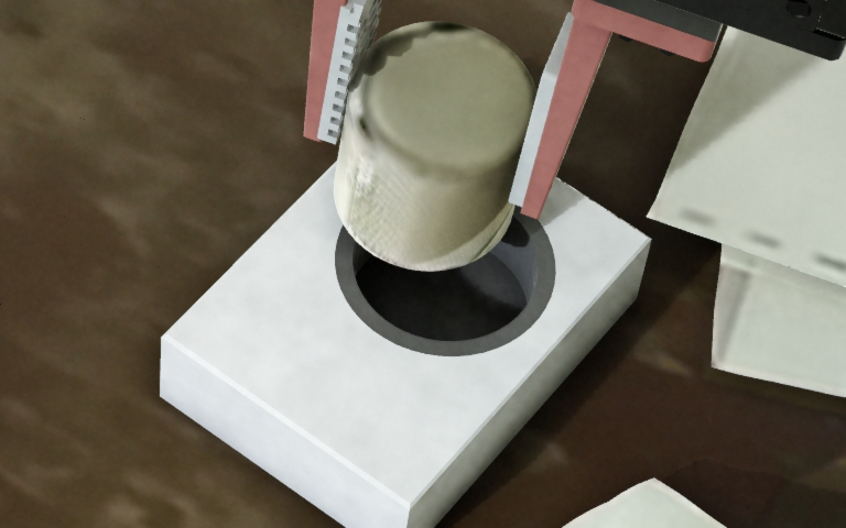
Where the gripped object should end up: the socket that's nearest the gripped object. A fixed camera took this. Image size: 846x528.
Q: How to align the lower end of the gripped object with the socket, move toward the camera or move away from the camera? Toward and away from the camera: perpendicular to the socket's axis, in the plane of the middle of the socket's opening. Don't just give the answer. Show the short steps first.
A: Bottom at (423, 197), socket at (445, 263)
Gap along the axis ≈ 5.6 mm
Pushed straight in, it lands at (421, 212)
Its miss has a component of 46.2 px away from the camera
Scale that way ≈ 3.91 px/mm
Offset = 46.2 / 3.91 = 11.8 mm
=> toward

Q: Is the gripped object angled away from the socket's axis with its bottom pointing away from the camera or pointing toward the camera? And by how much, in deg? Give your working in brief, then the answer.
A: If it were straight, the gripped object would be seen about 36° from end-on
It's seen about 33° from end-on
Its back end leans 36 - 33 = 3° toward the camera, so its bottom points away from the camera
=> away, 3°

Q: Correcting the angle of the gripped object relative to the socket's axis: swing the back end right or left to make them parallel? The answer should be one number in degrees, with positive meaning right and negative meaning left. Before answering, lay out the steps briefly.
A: Bottom at (423, 197)
30 mm back along its center line: (440, 116)
If it were straight, that would be at (435, 110)
The difference has a component of 5.2 px right
At about 4.99 px/mm, that's 5.2 / 4.99 = 1.0 mm
Its back end leans asin(1.0 / 30) = 2° that way, so its bottom points left
=> -2
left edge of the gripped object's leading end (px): (333, 181)
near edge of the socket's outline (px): (434, 340)
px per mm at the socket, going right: 4.8
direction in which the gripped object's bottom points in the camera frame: [-0.11, 0.52, 0.85]
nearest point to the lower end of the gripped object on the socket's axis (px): (447, 247)
